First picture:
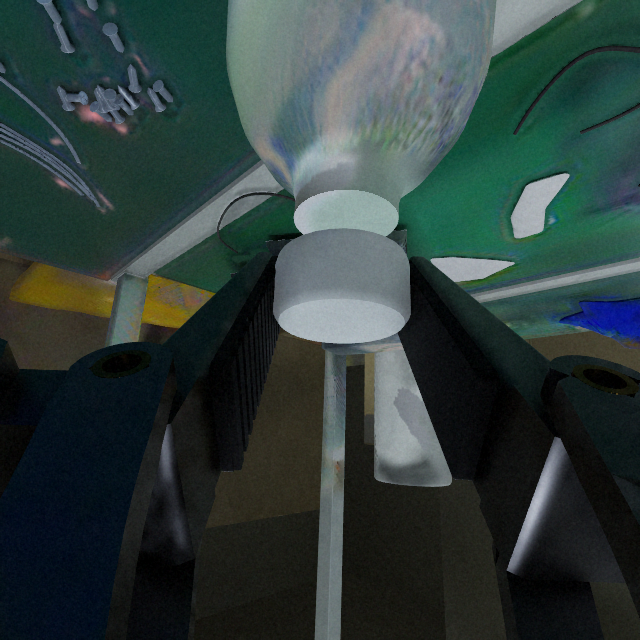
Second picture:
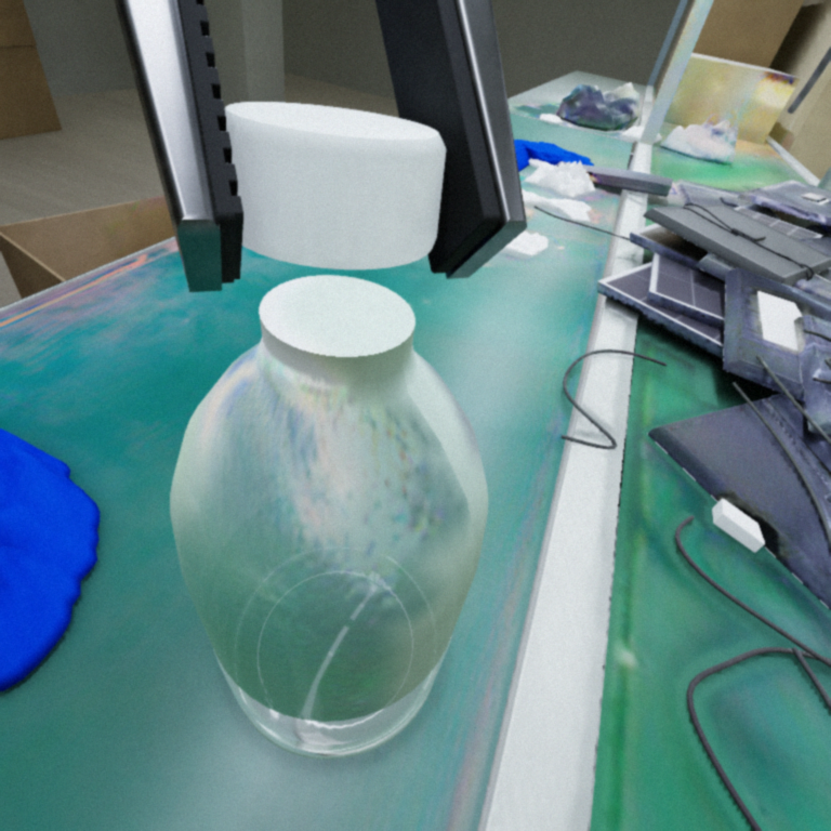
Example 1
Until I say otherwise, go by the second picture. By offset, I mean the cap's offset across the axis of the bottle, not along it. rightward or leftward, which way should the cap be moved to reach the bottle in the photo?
rightward
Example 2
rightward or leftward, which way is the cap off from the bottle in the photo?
leftward
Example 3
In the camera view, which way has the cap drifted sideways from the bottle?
To the left
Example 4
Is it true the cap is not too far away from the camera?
No
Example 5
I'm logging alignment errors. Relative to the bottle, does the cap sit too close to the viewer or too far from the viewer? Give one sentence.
It sits too far from the viewer.
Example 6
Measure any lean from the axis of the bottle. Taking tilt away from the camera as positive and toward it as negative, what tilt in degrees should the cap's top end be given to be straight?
-5°
